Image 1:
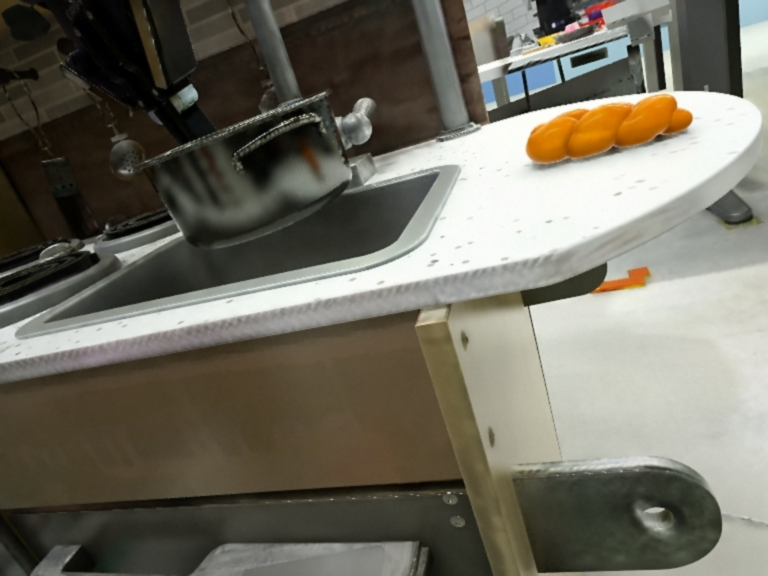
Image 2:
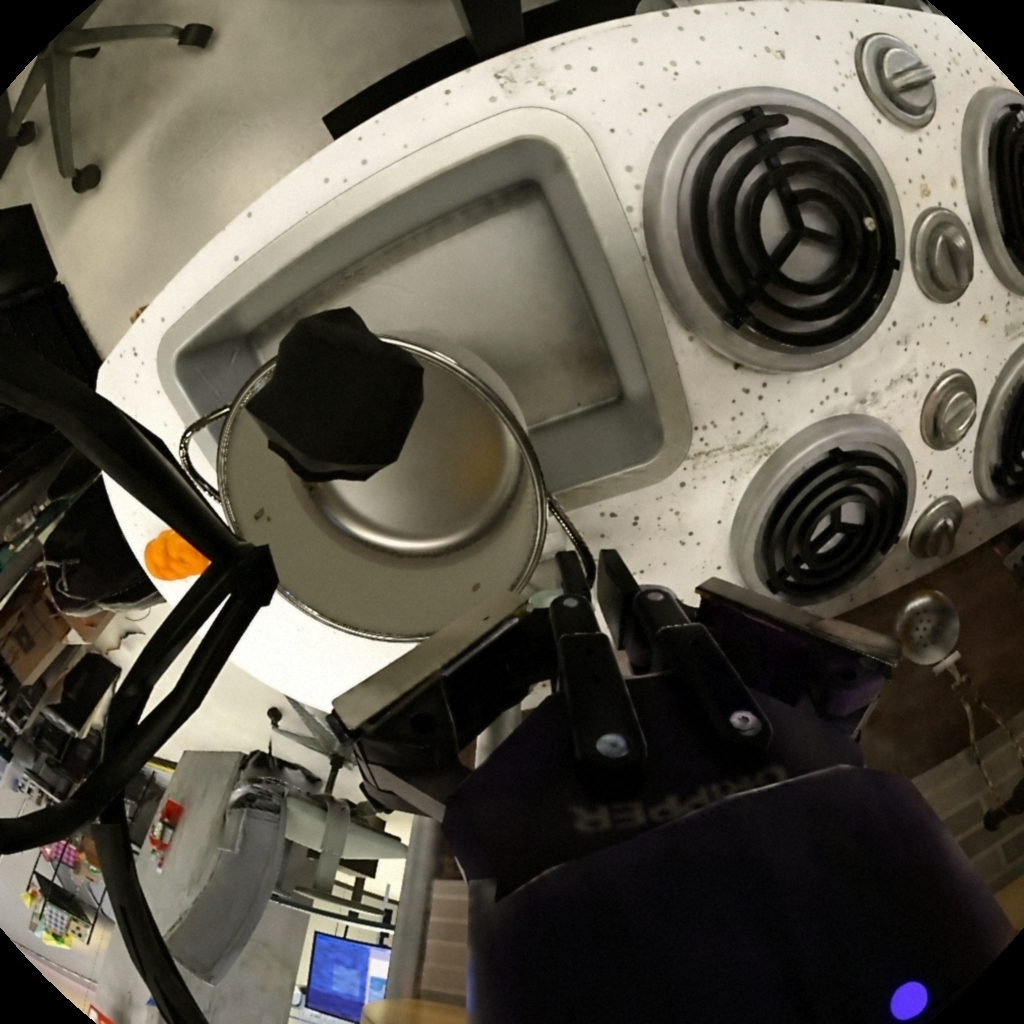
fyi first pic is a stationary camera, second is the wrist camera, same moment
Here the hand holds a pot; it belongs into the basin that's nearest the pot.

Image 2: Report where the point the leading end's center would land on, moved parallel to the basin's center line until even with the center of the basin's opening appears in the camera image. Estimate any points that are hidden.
(410, 444)

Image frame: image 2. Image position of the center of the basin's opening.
(389, 393)

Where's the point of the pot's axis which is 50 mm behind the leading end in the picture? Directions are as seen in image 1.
(243, 143)

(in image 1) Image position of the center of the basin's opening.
(256, 239)

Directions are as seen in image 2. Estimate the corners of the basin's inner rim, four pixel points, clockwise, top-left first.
(165, 363), (550, 126), (671, 455), (310, 575)

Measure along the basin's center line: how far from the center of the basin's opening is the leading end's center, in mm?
7.1 mm

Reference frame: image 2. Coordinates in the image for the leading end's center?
(406, 451)

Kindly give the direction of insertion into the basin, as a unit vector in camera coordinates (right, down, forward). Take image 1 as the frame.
[0.29, 0.89, 0.35]

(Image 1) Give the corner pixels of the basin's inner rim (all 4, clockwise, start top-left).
(29, 326), (188, 234), (444, 167), (391, 249)

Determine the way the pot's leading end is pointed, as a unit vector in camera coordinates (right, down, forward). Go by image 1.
[0.34, 0.86, 0.39]

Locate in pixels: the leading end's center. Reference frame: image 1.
(275, 214)

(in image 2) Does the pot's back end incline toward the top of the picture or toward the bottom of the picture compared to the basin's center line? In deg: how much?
Up, 3.6°

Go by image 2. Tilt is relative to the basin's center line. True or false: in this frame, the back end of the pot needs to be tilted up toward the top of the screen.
False

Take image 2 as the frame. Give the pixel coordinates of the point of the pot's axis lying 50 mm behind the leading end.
(374, 502)

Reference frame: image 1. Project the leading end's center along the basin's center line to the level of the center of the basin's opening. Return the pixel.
(279, 224)

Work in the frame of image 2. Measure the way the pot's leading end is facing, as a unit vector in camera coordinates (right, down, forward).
[0.04, -0.51, 0.86]

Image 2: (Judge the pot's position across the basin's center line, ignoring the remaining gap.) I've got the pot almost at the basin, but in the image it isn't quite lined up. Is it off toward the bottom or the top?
bottom

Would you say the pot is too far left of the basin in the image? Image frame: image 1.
No

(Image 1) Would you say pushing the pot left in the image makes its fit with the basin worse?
No
